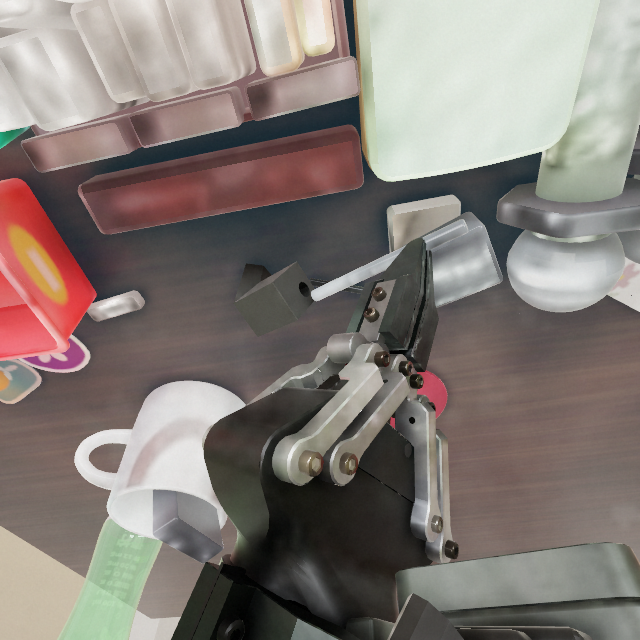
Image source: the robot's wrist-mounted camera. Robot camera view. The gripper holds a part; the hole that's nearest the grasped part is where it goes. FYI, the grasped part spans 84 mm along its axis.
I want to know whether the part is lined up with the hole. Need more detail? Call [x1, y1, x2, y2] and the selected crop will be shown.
[290, 240, 390, 340]
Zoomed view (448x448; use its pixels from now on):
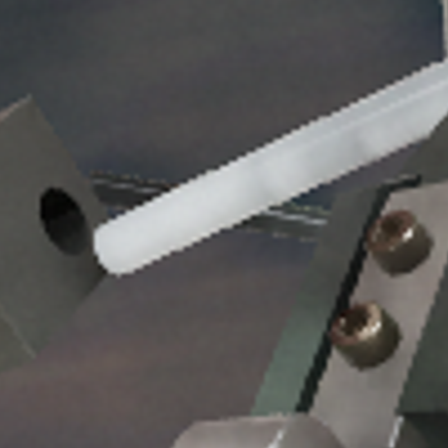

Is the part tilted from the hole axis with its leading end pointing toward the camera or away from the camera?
toward

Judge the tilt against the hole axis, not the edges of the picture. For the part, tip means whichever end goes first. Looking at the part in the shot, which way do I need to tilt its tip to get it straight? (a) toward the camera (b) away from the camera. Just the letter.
b

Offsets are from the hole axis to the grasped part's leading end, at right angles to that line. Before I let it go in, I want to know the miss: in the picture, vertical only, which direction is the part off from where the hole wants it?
Down

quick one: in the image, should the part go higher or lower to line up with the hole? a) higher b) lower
a
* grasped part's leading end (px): [107, 251]
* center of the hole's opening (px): [64, 221]
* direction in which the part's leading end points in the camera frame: [-0.78, 0.32, 0.54]
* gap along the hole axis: 4 mm
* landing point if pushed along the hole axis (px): [85, 262]
